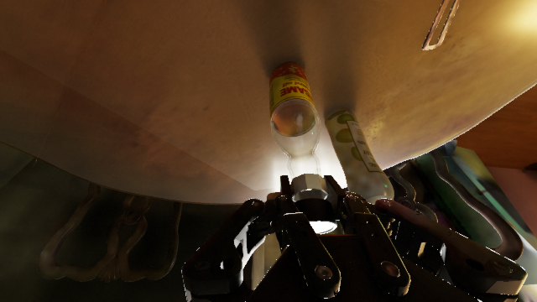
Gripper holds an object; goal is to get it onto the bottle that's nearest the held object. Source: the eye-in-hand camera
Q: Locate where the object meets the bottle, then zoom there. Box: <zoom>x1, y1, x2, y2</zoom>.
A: <zoom>260, 160, 360, 260</zoom>
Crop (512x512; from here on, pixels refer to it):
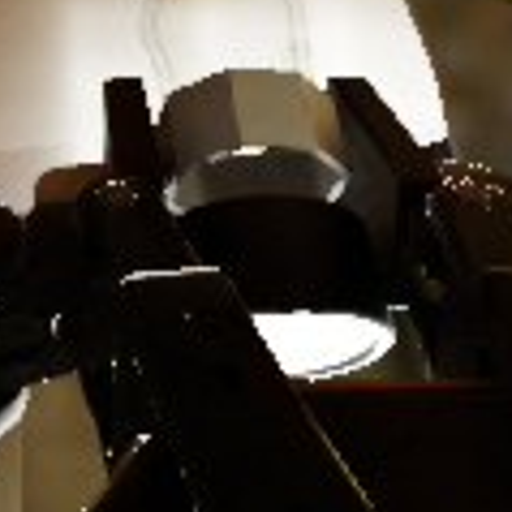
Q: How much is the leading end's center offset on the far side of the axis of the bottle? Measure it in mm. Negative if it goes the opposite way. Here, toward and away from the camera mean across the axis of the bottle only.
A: 3.7
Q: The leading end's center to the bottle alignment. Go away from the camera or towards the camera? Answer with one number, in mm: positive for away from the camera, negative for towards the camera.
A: -3.7
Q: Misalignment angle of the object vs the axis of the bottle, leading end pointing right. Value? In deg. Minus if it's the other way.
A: 0
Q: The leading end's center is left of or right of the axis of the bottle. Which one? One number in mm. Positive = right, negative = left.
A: -1.9
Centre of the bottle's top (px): (255, 189)
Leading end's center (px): (252, 240)
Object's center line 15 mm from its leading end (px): (269, 338)
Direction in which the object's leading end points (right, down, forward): [-0.02, -0.76, 0.65]
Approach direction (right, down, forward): [-0.02, -0.75, 0.66]
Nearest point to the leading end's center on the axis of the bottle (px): (263, 229)
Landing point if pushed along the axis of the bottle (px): (245, 201)
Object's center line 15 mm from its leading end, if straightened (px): (269, 337)
